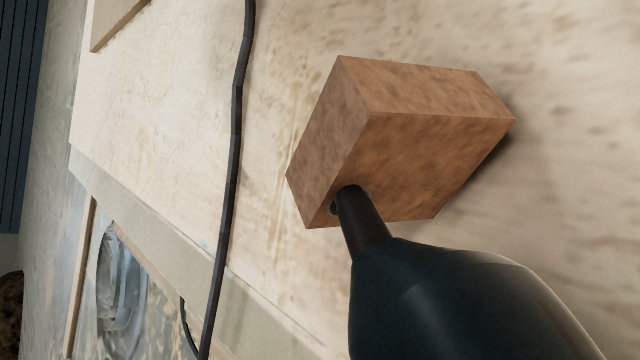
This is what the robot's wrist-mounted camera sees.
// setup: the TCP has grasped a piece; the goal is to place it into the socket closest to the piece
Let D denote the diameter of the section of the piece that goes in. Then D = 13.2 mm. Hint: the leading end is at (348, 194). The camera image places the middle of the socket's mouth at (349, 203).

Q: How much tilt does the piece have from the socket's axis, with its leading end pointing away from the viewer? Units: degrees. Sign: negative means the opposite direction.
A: +6
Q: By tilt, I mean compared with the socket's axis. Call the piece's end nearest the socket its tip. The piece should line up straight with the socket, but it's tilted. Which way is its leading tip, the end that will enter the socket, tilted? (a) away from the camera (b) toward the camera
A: a
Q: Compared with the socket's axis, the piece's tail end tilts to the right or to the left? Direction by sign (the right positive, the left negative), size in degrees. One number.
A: -1
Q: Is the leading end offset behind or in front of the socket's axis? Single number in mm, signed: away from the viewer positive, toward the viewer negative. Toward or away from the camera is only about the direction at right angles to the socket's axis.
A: -6.3
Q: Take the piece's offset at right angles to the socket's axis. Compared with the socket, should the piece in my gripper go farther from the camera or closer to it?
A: It should go farther from the camera.
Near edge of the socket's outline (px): (344, 192)
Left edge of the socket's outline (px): (329, 212)
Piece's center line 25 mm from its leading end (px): (375, 254)
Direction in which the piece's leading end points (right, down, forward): [-0.28, -0.71, 0.64]
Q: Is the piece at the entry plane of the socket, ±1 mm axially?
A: Yes
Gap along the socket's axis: 0.5 mm
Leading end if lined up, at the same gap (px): (349, 204)
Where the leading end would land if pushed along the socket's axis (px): (348, 193)
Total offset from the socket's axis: 6.4 mm
